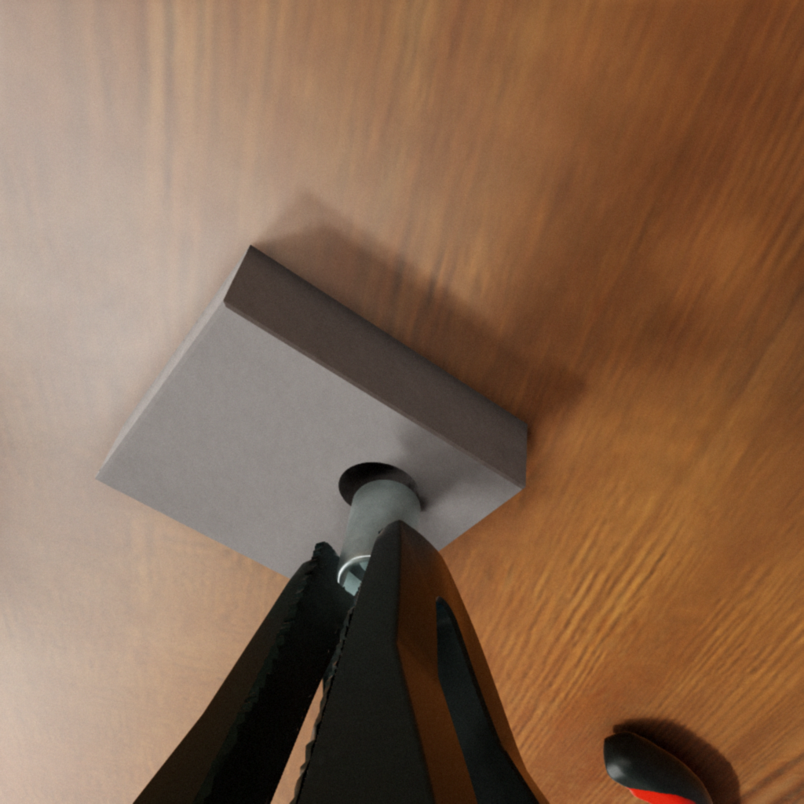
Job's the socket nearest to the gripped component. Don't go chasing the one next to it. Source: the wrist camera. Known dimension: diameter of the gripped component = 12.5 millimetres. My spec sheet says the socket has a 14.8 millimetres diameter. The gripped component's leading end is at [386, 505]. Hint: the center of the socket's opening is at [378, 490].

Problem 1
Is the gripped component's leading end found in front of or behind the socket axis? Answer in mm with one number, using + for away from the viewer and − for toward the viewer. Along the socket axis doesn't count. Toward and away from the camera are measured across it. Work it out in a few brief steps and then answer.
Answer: Leading end at [386, 505], socket at [378, 490]
Gap along the axis ≈ 1.8 mm
Pushed straight in, it lands at [387, 498]
Its miss has a component of 5.7 px away from the viewer
Scale that way ≈ 3.62 px/mm
Offset = 5.7 / 3.62 = 1.6 mm
Final answer: +1.6

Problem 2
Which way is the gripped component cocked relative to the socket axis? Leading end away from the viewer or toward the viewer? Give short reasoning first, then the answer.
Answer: If it were straight, the gripped component would be seen about 50° from end-on
It's seen about 39° from end-on
Its back end leans 50 - 39 = 11° toward the viewer, so its leading end points away from the viewer
Final answer: away

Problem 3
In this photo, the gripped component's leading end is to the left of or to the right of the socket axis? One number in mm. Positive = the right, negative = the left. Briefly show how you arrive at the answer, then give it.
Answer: Leading end at [386, 505], socket at [378, 490]
Gap along the axis ≈ 1.8 mm
Pushed straight in, it lands at [387, 498]
Its miss has a component of 10.5 px to the right
Scale that way ≈ 5.5 px/mm
Offset = 10.5 / 5.5 = 1.9 mm
Final answer: +1.9
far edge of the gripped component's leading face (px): [381, 531]
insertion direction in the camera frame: [0.13, -0.67, 0.73]
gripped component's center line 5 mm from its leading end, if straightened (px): [382, 527]
